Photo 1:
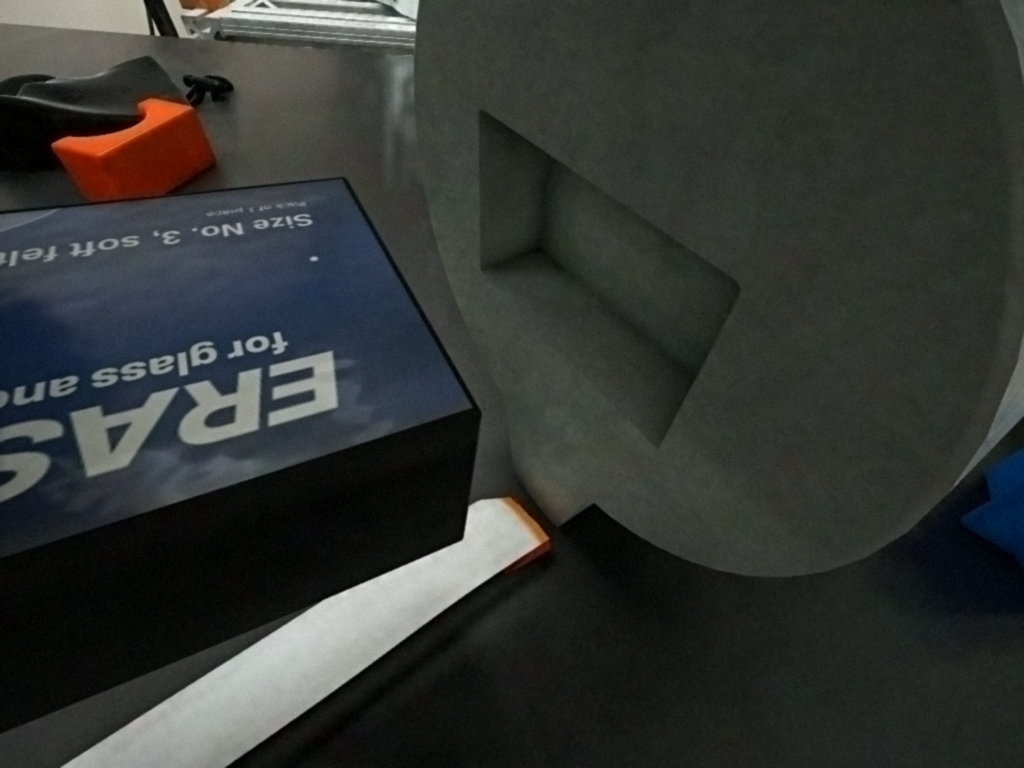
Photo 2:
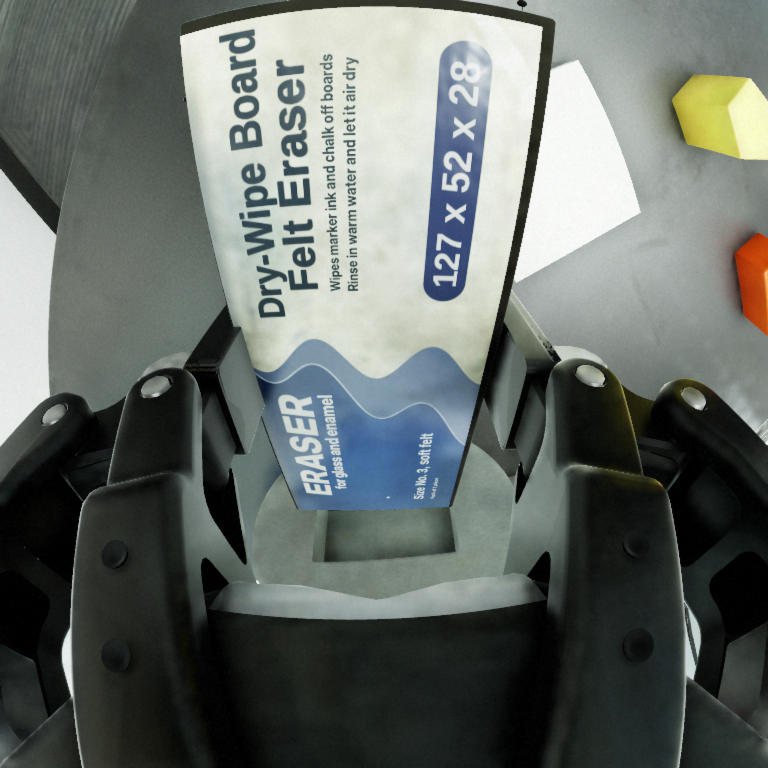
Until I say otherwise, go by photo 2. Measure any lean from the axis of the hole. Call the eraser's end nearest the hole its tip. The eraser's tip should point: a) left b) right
b
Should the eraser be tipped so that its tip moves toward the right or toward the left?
Its tip should move toward the right.
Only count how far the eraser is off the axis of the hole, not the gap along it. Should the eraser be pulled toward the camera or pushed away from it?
pulled
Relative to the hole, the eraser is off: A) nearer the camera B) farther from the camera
B
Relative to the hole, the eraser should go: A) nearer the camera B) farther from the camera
A
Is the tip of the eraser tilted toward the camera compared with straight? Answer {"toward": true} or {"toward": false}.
{"toward": false}
